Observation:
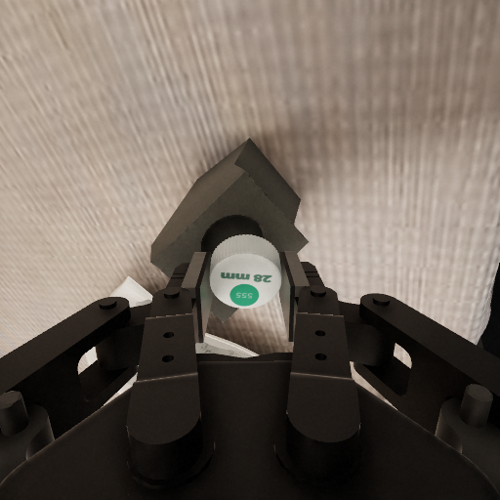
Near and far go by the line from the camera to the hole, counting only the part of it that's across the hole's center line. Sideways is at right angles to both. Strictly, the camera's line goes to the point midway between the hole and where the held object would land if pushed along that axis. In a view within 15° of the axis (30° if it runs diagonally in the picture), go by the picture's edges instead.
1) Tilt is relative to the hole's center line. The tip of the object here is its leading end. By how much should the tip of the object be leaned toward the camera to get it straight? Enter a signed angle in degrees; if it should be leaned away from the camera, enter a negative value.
-6.8°

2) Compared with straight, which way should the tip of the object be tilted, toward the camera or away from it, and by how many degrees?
Away from the camera, 6.8°

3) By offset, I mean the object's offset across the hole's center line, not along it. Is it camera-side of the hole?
No.

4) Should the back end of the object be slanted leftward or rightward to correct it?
It should be slanted rightward.

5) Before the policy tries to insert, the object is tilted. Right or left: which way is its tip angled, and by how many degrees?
Right, 17.6 degrees
